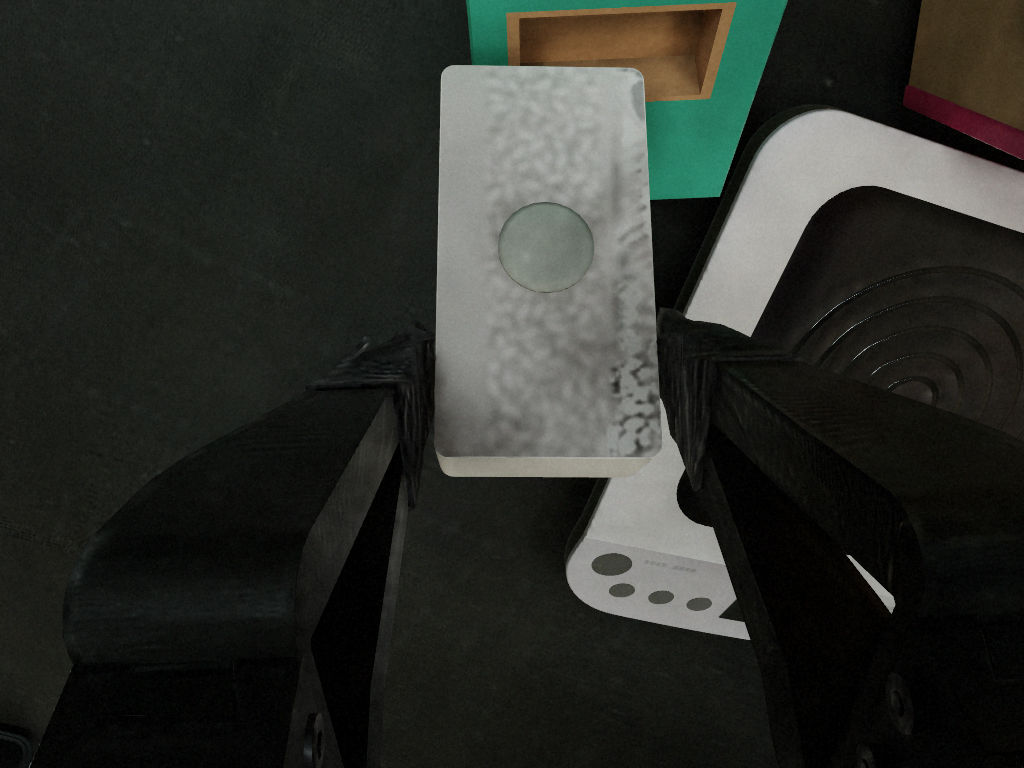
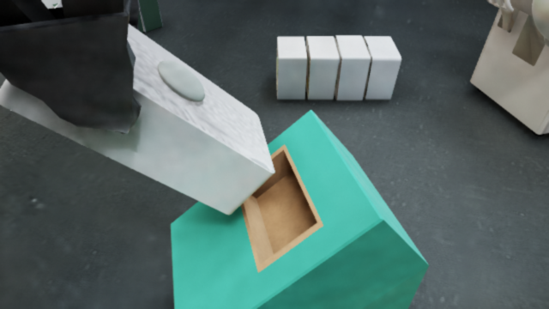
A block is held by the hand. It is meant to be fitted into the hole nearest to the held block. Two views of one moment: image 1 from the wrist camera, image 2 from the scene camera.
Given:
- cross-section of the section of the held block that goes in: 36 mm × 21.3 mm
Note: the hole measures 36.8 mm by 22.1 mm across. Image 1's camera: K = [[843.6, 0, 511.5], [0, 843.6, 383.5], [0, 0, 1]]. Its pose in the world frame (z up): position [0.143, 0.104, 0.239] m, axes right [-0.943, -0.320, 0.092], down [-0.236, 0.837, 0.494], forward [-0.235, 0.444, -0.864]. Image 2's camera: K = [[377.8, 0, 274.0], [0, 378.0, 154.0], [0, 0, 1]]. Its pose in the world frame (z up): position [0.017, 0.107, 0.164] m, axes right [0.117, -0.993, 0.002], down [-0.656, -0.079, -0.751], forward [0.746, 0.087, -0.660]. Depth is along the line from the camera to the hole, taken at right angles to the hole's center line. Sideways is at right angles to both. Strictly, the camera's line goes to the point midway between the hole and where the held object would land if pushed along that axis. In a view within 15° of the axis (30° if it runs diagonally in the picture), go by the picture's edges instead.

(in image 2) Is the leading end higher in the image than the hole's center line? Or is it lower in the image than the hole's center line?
higher
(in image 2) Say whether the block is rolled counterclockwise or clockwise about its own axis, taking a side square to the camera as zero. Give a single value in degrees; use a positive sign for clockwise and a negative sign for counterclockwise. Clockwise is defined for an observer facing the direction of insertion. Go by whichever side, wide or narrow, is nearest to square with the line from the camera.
27
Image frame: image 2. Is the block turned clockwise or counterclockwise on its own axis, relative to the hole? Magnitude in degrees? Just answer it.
3 degrees clockwise
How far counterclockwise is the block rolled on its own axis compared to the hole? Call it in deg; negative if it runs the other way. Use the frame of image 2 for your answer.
-3
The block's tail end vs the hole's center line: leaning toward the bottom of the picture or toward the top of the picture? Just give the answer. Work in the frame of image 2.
down
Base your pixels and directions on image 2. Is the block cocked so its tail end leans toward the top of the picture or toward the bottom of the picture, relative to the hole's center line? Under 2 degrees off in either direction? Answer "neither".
down
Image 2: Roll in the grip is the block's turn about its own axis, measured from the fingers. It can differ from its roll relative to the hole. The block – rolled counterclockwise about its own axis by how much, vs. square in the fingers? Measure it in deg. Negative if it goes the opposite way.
-1
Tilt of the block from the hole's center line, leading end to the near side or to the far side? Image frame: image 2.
near side
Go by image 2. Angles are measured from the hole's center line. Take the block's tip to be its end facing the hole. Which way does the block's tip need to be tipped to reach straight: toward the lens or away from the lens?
Away from the lens, by 5°.
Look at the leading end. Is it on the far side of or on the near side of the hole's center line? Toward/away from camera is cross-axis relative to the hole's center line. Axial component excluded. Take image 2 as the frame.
far side
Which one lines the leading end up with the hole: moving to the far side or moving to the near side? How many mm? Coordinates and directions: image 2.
14.3 mm to the near side
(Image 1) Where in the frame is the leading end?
(539, 99)
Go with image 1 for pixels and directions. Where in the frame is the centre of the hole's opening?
(615, 58)
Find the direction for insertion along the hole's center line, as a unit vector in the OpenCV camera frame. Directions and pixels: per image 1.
[-0.04, -0.92, 0.39]
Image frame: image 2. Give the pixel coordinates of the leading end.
(246, 162)
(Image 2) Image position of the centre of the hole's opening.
(272, 201)
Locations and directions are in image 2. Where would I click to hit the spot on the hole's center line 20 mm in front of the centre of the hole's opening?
(232, 171)
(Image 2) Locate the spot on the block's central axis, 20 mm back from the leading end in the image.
(199, 134)
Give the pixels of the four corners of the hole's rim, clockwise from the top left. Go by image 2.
(238, 185), (283, 149), (317, 222), (259, 264)
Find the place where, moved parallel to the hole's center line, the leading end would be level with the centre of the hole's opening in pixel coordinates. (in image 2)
(261, 174)
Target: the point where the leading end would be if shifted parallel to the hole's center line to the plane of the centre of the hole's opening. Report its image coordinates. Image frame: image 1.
(537, 64)
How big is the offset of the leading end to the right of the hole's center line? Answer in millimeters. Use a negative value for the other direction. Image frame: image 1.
-15.1
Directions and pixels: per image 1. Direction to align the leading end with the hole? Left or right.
right
